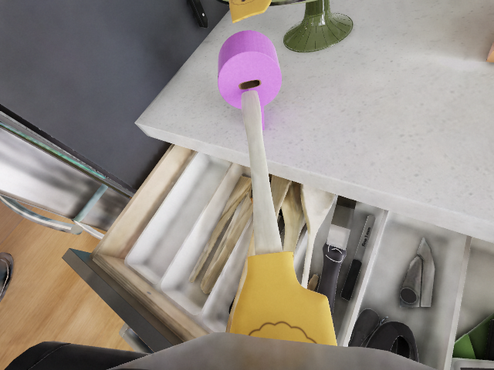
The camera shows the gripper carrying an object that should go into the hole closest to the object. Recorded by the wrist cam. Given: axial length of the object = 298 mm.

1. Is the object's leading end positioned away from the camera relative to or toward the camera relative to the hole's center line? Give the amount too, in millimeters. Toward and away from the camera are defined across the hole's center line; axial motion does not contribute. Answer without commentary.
away, 2.8 mm
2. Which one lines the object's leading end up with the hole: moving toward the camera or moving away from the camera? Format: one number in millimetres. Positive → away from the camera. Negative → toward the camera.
-2.8
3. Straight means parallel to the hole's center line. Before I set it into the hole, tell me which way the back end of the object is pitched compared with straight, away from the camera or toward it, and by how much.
Toward the camera by 3°
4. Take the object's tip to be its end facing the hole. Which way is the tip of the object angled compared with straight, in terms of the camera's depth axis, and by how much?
Away from the camera, 3°
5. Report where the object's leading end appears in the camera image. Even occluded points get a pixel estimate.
(249, 92)
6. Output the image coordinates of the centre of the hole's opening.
(249, 84)
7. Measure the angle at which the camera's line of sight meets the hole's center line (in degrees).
35 degrees
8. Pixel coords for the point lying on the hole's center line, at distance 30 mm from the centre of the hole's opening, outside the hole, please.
(251, 102)
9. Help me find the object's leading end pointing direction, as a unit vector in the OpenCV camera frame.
[-0.06, -0.83, 0.55]
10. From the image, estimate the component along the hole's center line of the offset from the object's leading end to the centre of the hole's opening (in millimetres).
9.1 mm
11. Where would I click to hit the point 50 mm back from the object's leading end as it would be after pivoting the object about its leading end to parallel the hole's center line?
(252, 123)
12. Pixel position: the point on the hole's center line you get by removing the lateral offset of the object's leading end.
(250, 89)
